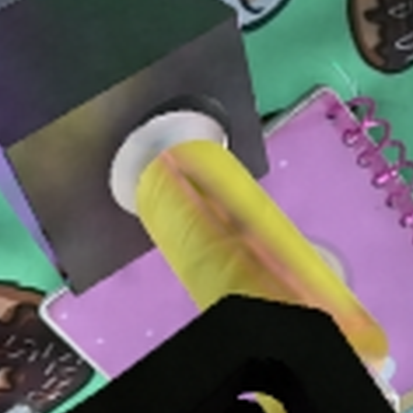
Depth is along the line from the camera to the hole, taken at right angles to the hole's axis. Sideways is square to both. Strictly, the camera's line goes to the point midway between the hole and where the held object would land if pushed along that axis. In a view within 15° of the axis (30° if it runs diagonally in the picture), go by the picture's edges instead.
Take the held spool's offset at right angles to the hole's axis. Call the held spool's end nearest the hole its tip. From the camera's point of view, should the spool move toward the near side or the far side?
Toward the far side.

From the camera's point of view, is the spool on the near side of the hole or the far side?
The near side.

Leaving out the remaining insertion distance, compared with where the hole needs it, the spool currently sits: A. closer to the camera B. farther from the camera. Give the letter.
A

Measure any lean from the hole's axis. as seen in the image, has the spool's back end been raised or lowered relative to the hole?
it's been lowered.

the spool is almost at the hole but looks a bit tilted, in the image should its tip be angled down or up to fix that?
its tip should be angled down.

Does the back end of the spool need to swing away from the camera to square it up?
Yes

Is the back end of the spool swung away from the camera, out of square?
No
